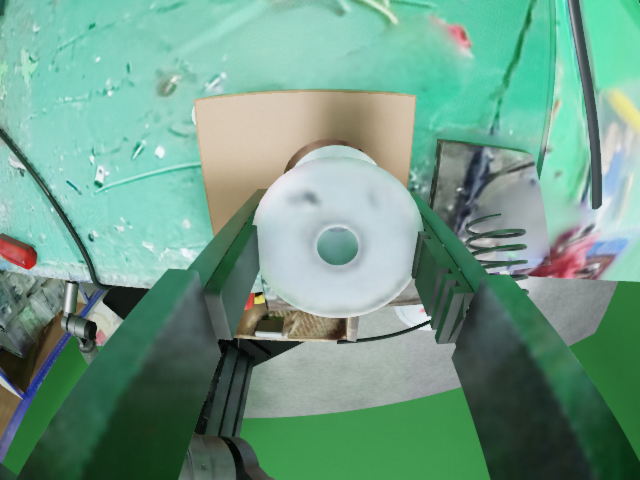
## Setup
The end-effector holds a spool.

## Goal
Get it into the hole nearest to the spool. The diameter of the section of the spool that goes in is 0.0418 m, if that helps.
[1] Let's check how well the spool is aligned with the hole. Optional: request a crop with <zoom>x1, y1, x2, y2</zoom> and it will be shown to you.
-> <zoom>180, 70, 480, 370</zoom>
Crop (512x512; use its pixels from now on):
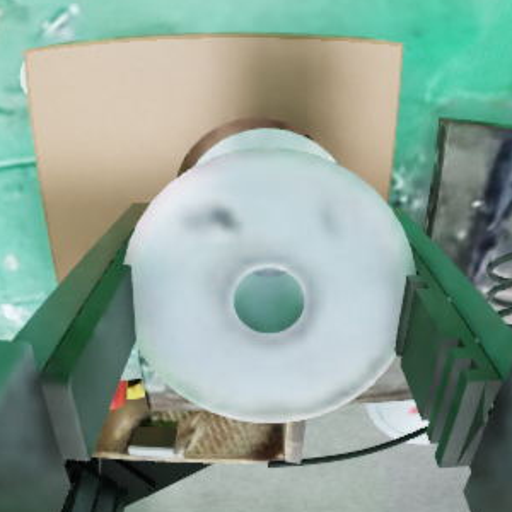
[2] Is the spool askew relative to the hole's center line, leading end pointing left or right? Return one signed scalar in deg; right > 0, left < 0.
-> 1
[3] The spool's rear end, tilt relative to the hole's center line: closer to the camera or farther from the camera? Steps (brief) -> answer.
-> Leading end at [267, 215]
50 mm back along its center line: [272, 282]
If it were straight, that would be at [278, 340]
The difference has a component of 54.2 px closer to the camera
At about 5.62 px/mm, that's 54.2 / 5.62 = 9.6 mm
Its rear end leans asin(9.6 / 50) = 11° that way, so its leading end points farther from the camera
=> closer
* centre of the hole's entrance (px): [256, 198]
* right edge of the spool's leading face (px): [353, 210]
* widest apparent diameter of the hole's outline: 163 px
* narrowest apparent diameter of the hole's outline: 152 px
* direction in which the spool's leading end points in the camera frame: [0.04, -0.34, 0.94]
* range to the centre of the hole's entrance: 13.2 cm
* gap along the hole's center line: 12.4 mm
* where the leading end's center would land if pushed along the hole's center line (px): [265, 197]
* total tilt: 11°
